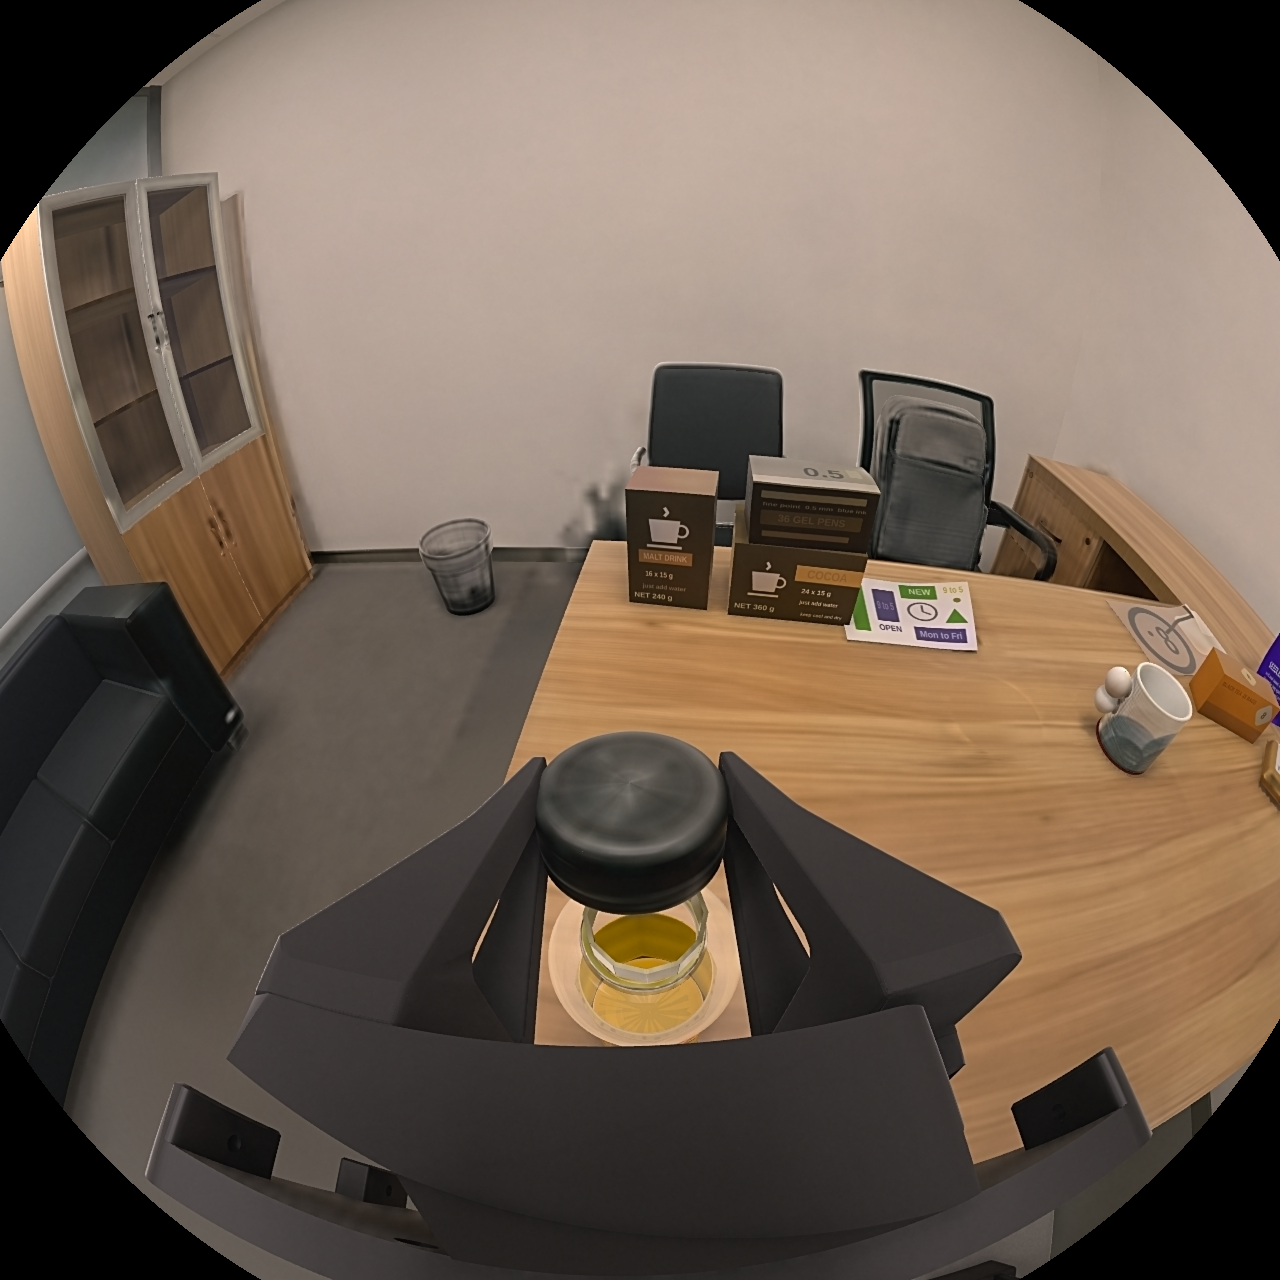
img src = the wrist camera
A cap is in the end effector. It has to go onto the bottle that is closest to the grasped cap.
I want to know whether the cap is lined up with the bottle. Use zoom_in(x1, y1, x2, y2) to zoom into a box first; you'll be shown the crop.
zoom_in(440, 710, 800, 1070)
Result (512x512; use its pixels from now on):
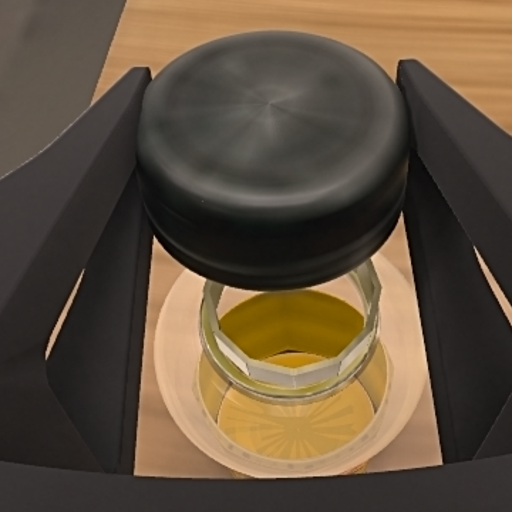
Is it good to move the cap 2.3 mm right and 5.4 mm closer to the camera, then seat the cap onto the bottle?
Not yet. Swing the cap's top 14 deg closer to the camera, pivoting on its leading end. Then make that move, and push it straight on.
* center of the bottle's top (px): (292, 291)
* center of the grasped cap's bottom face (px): (273, 185)
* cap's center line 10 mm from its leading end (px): (271, 142)
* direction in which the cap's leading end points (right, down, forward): [0.02, 0.89, 0.45]
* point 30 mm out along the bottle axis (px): (290, 236)
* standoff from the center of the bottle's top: 38.7 mm
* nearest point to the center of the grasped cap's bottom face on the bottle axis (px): (289, 215)
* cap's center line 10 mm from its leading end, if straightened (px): (271, 155)
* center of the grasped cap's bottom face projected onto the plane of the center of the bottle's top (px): (279, 267)
